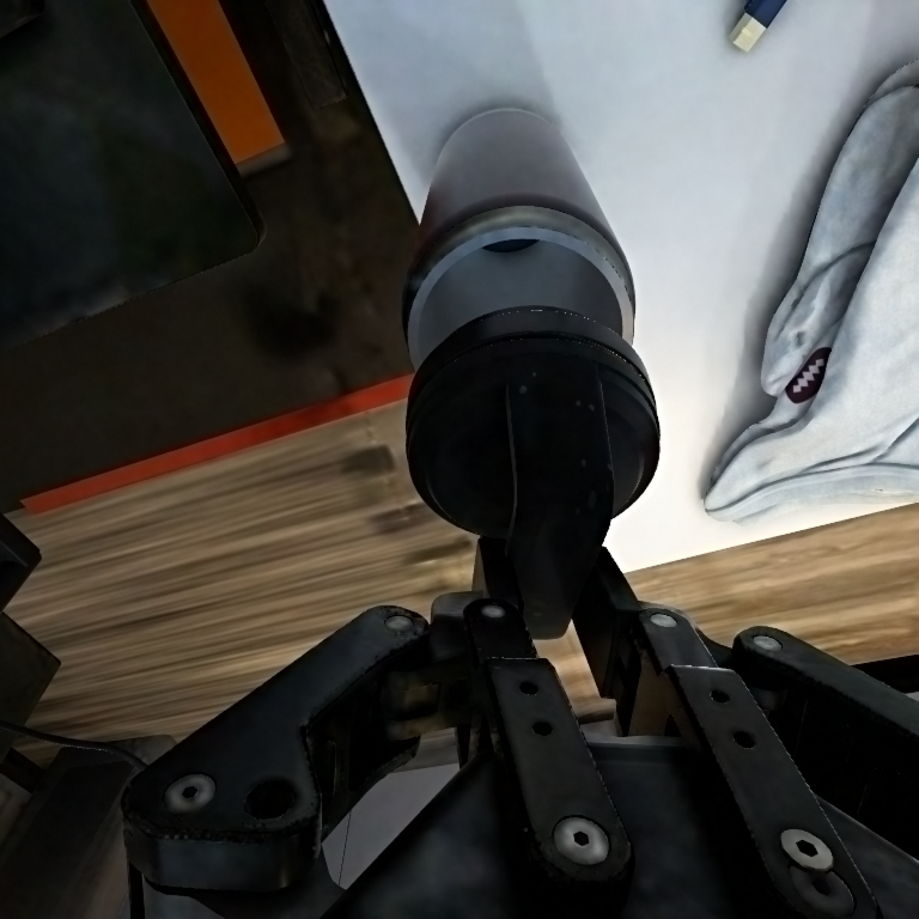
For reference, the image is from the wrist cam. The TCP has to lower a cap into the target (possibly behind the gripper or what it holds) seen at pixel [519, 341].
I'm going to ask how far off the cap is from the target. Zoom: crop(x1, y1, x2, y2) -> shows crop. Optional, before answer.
crop(240, 220, 750, 730)
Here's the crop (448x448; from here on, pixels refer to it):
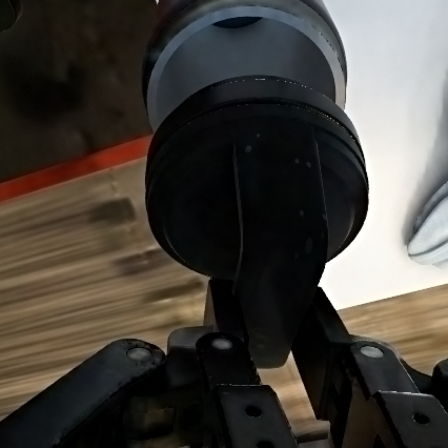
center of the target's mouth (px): [245, 106]
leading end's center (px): [251, 154]
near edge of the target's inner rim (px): [236, 16]
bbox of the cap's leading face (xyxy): [158, 75, 345, 216]
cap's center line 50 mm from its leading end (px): [260, 259]
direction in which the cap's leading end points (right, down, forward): [0.01, -0.73, 0.68]
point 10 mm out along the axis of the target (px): [246, 118]
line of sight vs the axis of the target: 26°
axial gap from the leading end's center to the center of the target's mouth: 19.0 mm
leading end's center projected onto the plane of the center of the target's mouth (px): [248, 129]
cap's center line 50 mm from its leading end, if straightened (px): [259, 238]
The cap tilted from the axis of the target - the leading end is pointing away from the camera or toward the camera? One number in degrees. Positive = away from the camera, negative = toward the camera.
-10
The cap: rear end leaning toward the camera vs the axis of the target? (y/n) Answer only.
no
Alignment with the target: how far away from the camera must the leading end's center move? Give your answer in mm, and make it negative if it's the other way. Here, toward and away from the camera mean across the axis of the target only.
-10.5
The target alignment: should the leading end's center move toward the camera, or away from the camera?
toward
